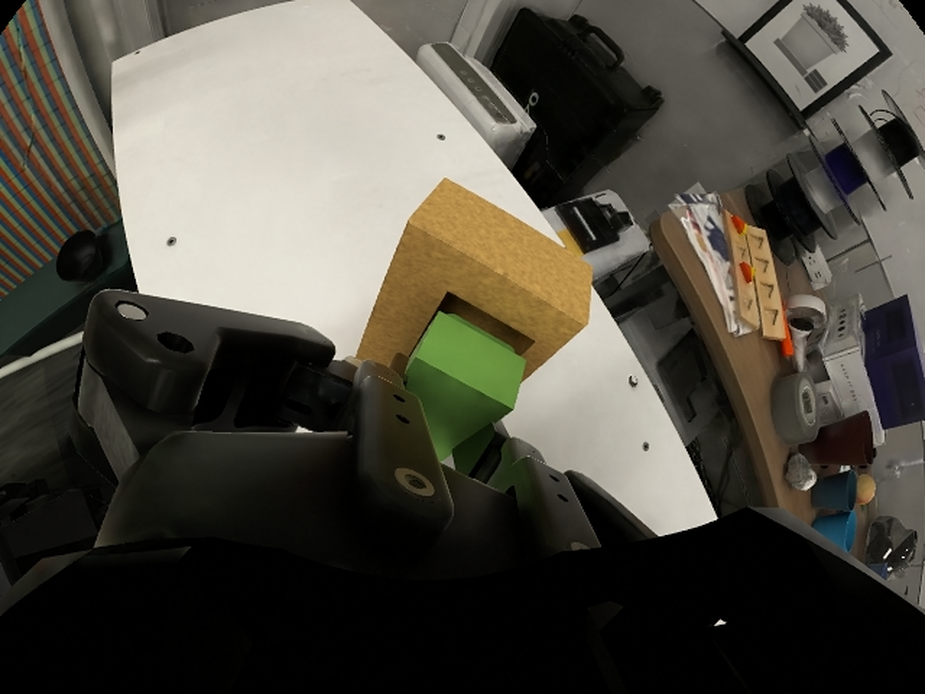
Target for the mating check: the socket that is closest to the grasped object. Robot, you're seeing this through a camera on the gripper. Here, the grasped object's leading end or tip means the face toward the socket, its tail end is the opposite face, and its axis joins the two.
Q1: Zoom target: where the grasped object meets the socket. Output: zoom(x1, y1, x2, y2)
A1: zoom(340, 210, 610, 480)
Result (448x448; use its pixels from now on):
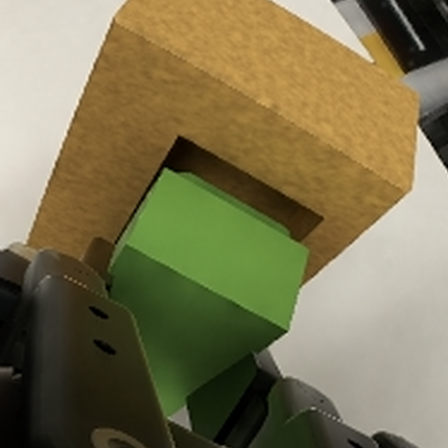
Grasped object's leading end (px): (182, 267)
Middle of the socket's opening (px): (188, 258)
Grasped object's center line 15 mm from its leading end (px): (160, 320)
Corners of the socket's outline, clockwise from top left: (179, 134), (325, 218), (195, 342), (88, 287)
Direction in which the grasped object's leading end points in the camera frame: [0.29, -0.72, 0.63]
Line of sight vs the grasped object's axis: 55°
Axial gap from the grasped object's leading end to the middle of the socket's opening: 1.9 mm
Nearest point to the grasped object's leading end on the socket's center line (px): (186, 264)
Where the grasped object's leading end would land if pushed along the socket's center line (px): (184, 261)
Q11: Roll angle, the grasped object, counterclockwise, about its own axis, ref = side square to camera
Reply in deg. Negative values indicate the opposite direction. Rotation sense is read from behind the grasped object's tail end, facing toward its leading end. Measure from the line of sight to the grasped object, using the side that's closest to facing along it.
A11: -10
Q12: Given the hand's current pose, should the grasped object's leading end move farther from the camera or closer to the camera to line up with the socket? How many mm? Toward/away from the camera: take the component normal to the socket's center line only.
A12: 1.8 mm closer
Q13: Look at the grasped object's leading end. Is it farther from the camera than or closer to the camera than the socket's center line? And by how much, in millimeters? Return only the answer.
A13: 1.8 mm farther
